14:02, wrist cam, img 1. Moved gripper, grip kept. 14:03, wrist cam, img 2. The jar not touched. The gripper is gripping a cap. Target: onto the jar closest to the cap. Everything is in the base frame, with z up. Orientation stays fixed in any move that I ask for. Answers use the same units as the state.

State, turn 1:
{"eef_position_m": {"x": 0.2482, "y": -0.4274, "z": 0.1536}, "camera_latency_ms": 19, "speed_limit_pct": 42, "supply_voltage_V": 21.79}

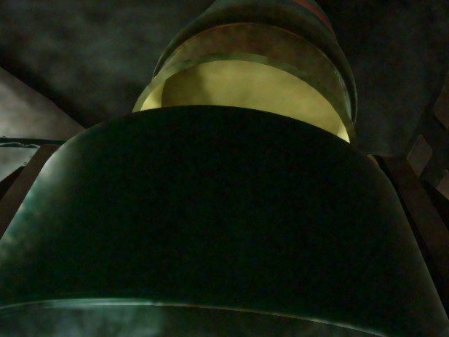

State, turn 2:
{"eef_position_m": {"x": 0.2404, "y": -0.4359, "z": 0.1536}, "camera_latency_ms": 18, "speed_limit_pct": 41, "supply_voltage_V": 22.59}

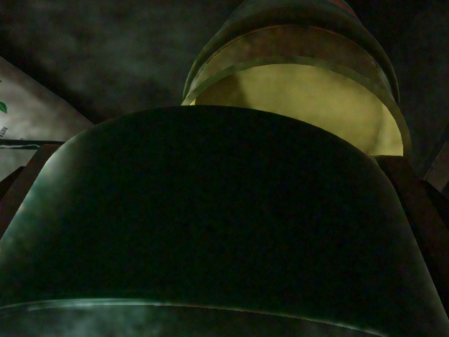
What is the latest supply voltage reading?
22.59 V
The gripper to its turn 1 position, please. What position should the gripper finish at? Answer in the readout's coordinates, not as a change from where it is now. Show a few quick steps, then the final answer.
Now at {"x": 0.2404, "y": -0.4359, "z": 0.1536}
Move by {"x": 0.0078, "y": 0.0085, "z": 0.0000}
x: 0.2404 + 0.0078 = 0.2482
y: -0.4359 + 0.0085 = -0.4274
z: 0.1536 + 0.0000 = 0.1536
So: {"x": 0.2482, "y": -0.4274, "z": 0.1536}
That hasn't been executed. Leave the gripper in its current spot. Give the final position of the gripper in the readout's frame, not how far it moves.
{"x": 0.2404, "y": -0.4359, "z": 0.1536}
